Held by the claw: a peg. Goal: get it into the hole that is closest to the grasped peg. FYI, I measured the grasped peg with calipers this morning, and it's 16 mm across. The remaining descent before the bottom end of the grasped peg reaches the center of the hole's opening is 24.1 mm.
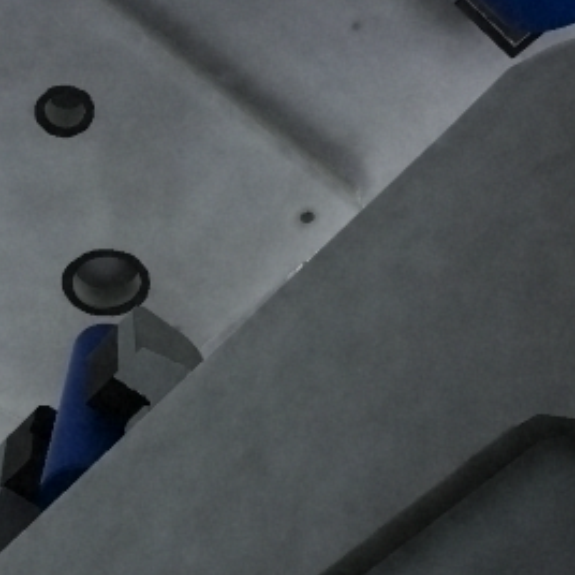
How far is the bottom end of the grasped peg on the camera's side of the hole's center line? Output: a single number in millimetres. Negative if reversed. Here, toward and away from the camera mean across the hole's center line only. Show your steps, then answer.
Leading end at [107, 354], hole at [106, 283]
Gap along the axis ≈ 24.1 mm
Pushed straight in, it lands at [107, 284]
Its miss has a component of 0.2 px further from the camera
Scale that way ≈ 3.07 px/mm
Offset = 0.2 / 3.07 = 0.1 mm
Final answer: -0.1
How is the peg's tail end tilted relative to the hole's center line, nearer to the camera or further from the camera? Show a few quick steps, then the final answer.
If it were straight, the peg would be seen about 45° from end-on
It's seen about 31° from end-on
Its tail end leans 45 - 31 = 14° nearer to the camera, so its leading end points further from the camera
Final answer: nearer
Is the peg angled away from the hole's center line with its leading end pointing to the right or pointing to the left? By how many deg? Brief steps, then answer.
Leading end at [107, 354]
30 mm back along its center line: [95, 435]
If it were straight, that would be at [108, 466]
The difference has a component of 12.8 px to the left
At about 5.23 px/mm, that's 12.8 / 5.23 = 2.4 mm
Its tail end leans asin(2.4 / 30) = 5° that way, so its leading end points to the right
Final answer: right, 5°
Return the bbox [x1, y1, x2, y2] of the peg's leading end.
[72, 322, 143, 384]
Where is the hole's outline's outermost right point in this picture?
[141, 283]
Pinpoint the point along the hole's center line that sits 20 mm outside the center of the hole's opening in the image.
[107, 340]
